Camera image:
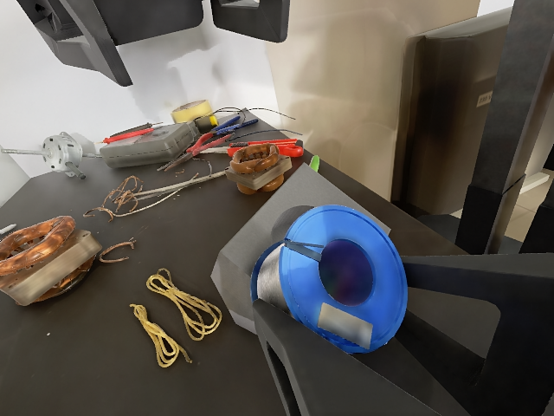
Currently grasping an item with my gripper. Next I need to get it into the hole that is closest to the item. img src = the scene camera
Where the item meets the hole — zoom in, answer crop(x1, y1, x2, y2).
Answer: crop(130, 76, 470, 416)
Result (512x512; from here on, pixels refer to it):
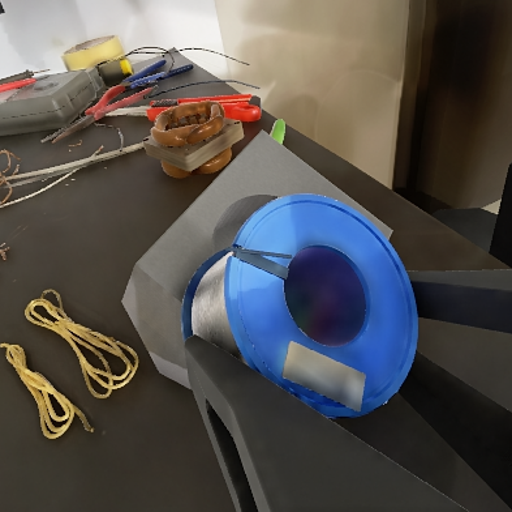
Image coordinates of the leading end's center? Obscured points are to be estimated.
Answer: [253, 319]
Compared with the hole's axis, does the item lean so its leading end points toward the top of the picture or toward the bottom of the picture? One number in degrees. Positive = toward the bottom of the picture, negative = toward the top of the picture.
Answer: -5.3
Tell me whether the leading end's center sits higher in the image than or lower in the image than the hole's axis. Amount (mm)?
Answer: Lower, 24.4 mm
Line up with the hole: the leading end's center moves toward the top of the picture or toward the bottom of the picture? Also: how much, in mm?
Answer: Up, 24.4 mm
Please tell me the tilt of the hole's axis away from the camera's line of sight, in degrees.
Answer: 34.2 degrees
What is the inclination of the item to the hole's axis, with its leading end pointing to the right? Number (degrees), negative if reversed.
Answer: -2.2
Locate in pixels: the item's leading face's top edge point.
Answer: [253, 247]
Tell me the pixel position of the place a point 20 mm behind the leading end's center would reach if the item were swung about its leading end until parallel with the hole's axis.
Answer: [281, 301]
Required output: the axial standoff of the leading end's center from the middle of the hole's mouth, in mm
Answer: 2.9 mm
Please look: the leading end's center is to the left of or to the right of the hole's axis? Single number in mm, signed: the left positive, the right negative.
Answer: 11.4
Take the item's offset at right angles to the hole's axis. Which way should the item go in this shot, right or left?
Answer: It should go right.
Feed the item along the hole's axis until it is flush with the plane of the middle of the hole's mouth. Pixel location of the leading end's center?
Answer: [250, 321]
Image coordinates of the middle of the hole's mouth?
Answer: [277, 254]
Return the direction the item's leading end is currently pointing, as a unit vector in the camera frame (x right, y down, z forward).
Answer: [-0.34, 0.40, 0.85]
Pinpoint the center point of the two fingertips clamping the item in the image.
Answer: [262, 317]
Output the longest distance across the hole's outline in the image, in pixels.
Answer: 140 px
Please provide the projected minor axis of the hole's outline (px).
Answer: 114 px
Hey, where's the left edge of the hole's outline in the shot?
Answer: [211, 245]
